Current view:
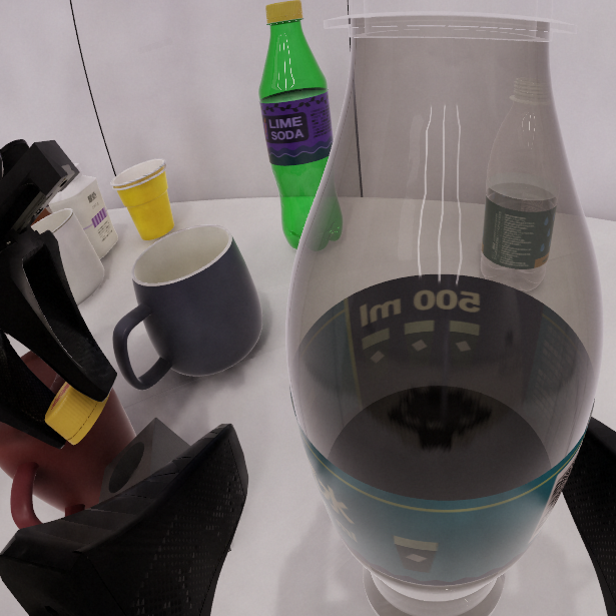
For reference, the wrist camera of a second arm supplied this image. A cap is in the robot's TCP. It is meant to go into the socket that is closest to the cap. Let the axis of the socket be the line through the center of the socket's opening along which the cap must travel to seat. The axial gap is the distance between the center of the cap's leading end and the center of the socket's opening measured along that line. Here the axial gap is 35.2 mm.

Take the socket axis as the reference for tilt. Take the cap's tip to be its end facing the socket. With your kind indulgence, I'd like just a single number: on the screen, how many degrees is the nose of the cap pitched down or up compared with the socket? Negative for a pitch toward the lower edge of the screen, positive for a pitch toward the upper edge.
+2°

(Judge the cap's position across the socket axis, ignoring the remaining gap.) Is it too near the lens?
Yes
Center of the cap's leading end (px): x=90, y=416
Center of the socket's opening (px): x=125, y=466
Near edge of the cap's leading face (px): x=96, y=420
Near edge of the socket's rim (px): x=133, y=473
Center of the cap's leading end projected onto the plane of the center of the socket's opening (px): x=145, y=461
